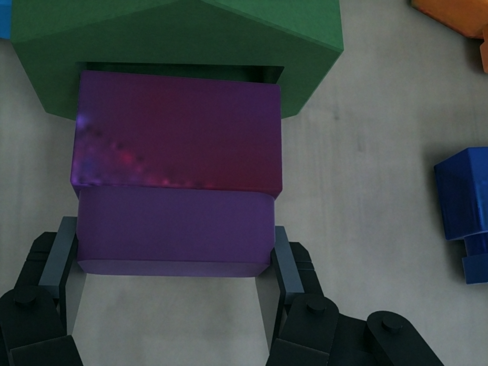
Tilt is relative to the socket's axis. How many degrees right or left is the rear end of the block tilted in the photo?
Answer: 3° left.
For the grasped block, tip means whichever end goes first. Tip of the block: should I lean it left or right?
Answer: Left.
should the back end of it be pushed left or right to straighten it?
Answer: right
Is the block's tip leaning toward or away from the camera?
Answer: It's leaning away from the camera.
